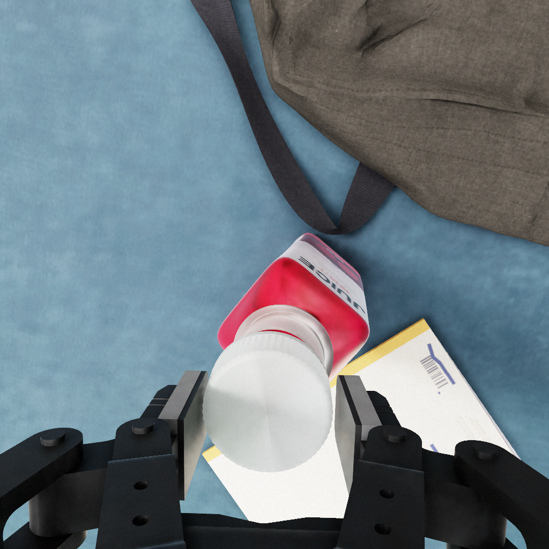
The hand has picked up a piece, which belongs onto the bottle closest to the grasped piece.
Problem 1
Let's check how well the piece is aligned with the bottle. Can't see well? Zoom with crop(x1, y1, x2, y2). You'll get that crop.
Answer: crop(190, 300, 390, 500)
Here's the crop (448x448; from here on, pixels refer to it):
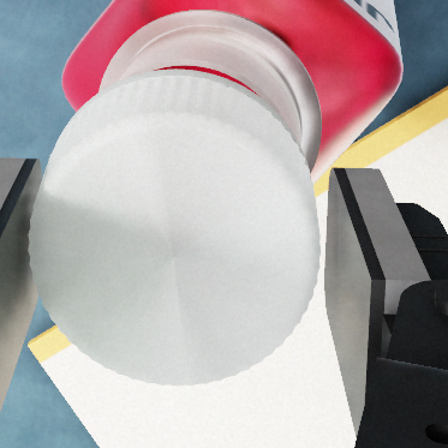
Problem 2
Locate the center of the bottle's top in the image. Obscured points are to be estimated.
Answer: [190, 162]
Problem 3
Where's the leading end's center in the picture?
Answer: [179, 197]
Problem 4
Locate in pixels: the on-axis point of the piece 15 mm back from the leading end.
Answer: [175, 244]
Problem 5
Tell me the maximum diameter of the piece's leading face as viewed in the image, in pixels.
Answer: 267 px
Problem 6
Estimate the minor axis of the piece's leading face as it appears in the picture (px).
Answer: 250 px
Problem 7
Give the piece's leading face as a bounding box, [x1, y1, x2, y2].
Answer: [46, 68, 312, 320]
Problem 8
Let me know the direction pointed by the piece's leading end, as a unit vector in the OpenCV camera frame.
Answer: [0.02, -0.19, 0.98]
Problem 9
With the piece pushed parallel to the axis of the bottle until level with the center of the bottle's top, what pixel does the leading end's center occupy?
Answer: [188, 173]
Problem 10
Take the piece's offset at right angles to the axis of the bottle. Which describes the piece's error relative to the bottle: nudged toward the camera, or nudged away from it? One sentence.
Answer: It's nudged away from the camera.
